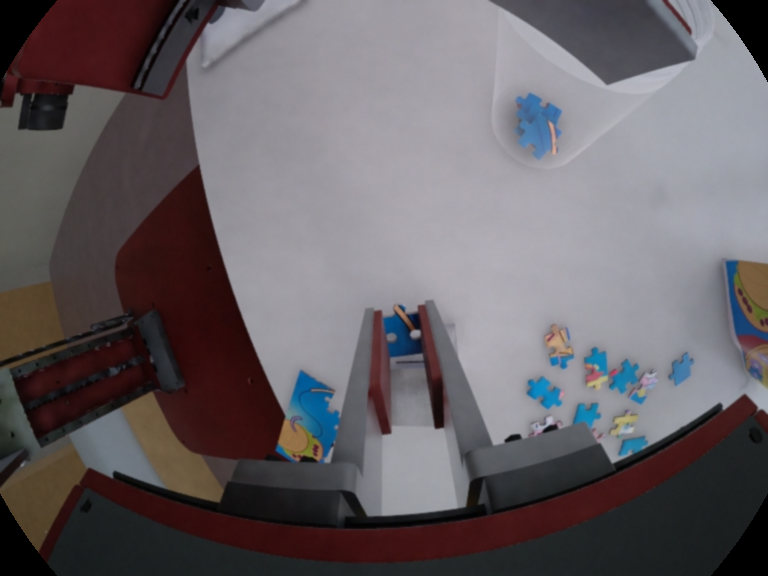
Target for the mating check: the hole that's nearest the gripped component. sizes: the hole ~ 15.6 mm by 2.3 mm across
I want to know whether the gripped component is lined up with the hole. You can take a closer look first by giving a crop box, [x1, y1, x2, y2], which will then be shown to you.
[350, 280, 460, 390]
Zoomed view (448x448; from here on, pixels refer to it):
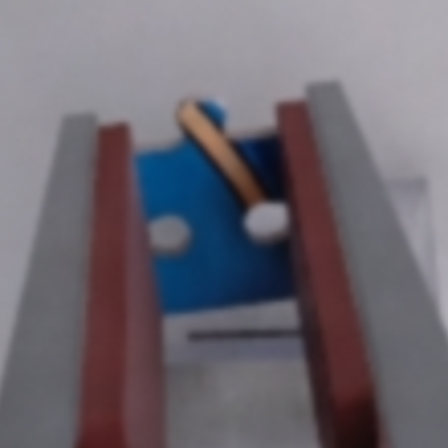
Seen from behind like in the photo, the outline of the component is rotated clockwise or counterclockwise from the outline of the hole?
counterclockwise
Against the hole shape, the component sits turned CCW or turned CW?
CCW
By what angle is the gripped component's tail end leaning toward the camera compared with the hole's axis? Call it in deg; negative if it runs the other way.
20
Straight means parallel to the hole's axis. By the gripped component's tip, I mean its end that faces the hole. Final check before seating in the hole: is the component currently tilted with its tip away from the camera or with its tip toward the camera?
It is tilted with its tip 20° away from the camera.
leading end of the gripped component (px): (229, 304)
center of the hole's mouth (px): (255, 334)
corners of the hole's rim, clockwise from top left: (186, 332), (331, 326), (328, 335), (180, 340)
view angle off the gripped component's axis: 49 degrees
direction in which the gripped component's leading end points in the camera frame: [0.15, 0.88, 0.46]
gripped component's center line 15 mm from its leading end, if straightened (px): (209, 163)
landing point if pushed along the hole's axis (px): (234, 337)
